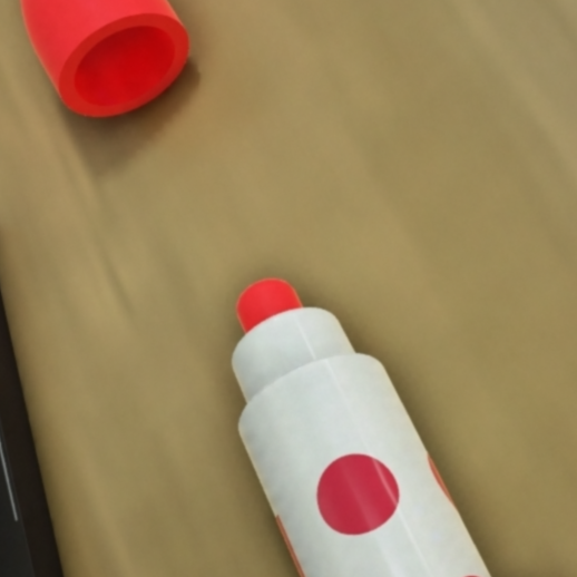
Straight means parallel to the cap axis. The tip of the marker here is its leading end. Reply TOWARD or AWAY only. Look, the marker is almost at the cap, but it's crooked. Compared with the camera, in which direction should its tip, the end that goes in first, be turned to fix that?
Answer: TOWARD
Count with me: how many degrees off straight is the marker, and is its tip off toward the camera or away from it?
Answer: 7 degrees, away from the camera.
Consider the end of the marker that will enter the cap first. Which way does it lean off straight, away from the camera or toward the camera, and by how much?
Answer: Away from the camera, 7°
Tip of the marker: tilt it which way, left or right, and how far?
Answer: 5° to the left
